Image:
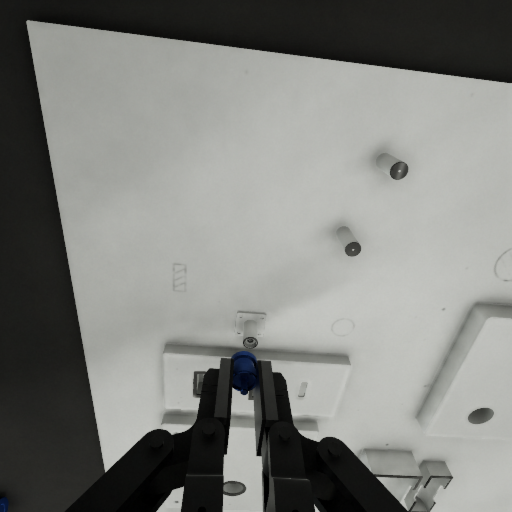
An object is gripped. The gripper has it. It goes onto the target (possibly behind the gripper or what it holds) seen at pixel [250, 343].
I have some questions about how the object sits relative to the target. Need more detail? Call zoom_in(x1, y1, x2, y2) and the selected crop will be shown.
zoom_in(200, 310, 300, 410)
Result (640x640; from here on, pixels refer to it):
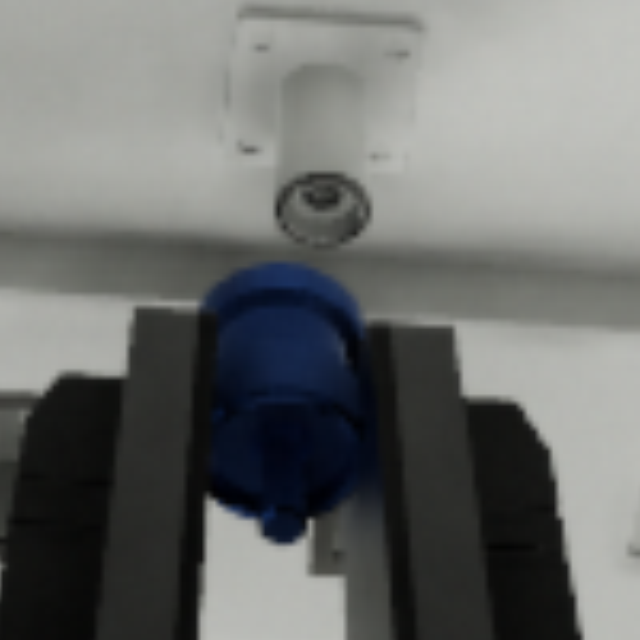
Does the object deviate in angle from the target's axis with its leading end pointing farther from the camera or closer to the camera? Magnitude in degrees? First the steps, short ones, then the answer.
If it were straight, the object would be seen about 46° from end-on
It's seen about 39° from end-on
Its back end leans 46 - 39 = 7° closer to the camera, so its leading end points farther from the camera
Final answer: Farther, 7°
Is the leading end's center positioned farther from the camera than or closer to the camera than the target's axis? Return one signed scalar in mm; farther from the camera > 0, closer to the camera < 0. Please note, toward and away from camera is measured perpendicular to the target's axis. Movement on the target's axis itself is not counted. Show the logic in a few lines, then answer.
Leading end at (278, 330), target at (323, 213)
Gap along the axis ≈ 10.4 mm
Pushed straight on, it lands at (279, 241)
Its miss has a component of 27.6 px farther from the camera
Scale that way ≈ 8.63 px/mm
Offset = 27.6 / 8.63 = 3.2 mm
Final answer: 3.2
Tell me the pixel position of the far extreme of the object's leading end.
(278, 400)
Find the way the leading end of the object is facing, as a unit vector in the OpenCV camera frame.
[-0.04, -0.36, 0.93]
